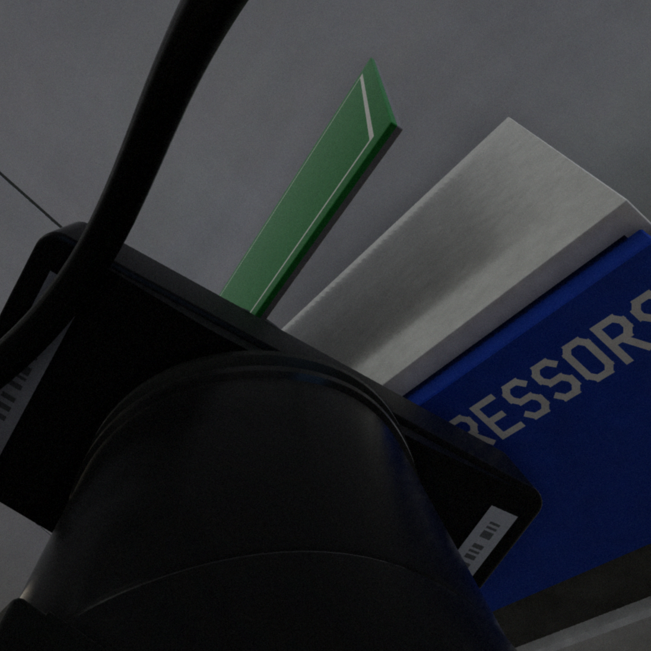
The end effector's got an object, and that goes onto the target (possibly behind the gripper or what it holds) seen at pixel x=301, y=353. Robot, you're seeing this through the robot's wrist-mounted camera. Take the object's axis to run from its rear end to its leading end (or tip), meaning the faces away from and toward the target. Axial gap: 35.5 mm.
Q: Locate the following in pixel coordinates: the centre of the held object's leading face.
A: (238, 306)
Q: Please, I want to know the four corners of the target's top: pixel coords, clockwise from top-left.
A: (207, 398), (508, 115), (629, 197), (63, 626)
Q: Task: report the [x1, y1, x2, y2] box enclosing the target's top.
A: [63, 115, 629, 626]
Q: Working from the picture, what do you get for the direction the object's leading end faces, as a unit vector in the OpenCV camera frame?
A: [0.86, 0.49, 0.15]
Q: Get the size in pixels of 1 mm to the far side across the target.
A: 0.5
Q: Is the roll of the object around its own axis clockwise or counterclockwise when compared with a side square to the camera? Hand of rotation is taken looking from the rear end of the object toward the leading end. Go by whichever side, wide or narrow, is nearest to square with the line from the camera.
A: Clockwise
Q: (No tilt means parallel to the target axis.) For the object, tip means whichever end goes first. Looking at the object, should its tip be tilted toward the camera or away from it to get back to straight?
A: toward
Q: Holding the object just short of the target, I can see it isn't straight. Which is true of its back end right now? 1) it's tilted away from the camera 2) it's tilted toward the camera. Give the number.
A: 2
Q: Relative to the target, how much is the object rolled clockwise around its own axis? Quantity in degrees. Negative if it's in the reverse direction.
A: 1.1
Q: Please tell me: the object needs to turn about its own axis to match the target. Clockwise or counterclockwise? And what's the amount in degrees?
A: 1.1 degrees counterclockwise
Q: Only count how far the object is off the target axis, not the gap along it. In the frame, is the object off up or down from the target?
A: down
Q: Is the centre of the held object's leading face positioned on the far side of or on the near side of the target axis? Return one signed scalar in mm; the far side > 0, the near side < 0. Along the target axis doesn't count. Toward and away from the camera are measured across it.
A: 10.4
